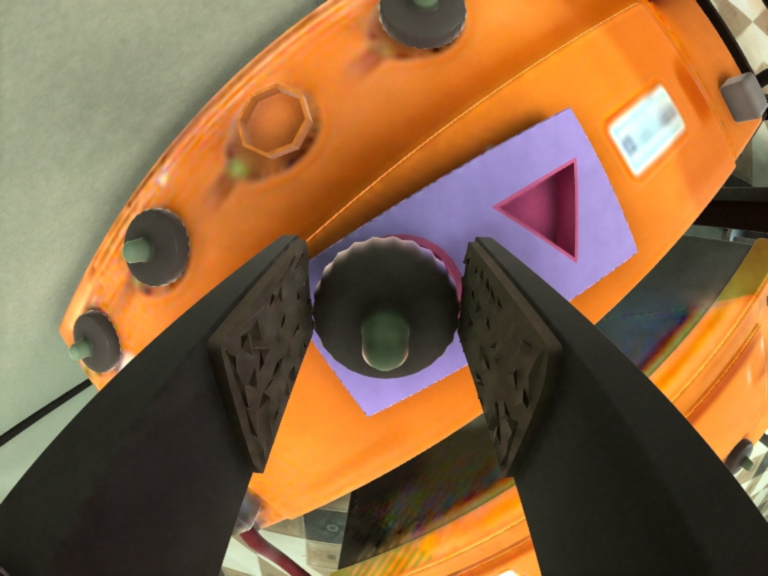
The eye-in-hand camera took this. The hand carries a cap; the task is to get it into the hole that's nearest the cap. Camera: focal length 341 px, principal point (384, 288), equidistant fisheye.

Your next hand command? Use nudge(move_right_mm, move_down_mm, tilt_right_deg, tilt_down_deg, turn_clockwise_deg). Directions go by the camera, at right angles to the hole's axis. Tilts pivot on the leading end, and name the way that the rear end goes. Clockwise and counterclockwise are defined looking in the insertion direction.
nudge(3.7, 4.9, -1, -11, 0)
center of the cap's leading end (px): (386, 303)
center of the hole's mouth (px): (399, 301)
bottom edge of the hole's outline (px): (399, 355)
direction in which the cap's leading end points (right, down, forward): [0.02, -0.39, 0.92]
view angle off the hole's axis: 14°
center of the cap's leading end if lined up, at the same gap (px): (400, 321)
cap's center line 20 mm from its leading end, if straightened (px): (382, 328)
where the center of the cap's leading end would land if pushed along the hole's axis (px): (388, 286)
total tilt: 11°
